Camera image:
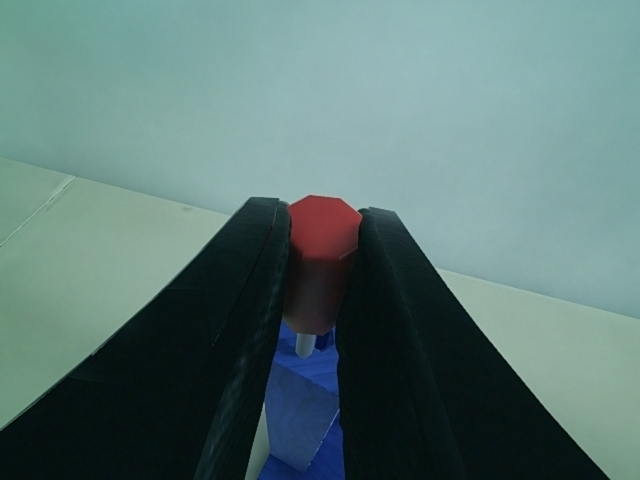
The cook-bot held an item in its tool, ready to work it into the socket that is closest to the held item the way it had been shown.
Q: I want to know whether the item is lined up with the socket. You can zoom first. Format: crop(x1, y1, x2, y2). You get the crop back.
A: crop(230, 280, 390, 440)
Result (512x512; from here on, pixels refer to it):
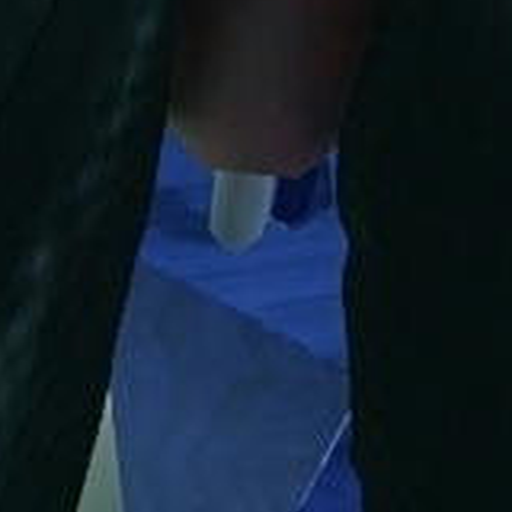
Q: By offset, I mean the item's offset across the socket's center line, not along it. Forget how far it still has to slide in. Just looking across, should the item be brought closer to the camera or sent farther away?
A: farther away
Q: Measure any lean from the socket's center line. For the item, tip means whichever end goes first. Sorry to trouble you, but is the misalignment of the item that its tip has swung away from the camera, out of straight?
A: No
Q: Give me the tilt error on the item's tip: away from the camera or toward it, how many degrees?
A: Toward the camera, 2°
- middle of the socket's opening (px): (288,183)
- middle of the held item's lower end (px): (234,237)
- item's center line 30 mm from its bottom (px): (266,29)
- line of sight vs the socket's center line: 24°
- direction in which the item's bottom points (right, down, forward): [-0.10, 0.64, 0.76]
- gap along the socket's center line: 1.1 mm
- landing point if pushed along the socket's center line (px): (233,242)
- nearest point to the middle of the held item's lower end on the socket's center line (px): (289,178)
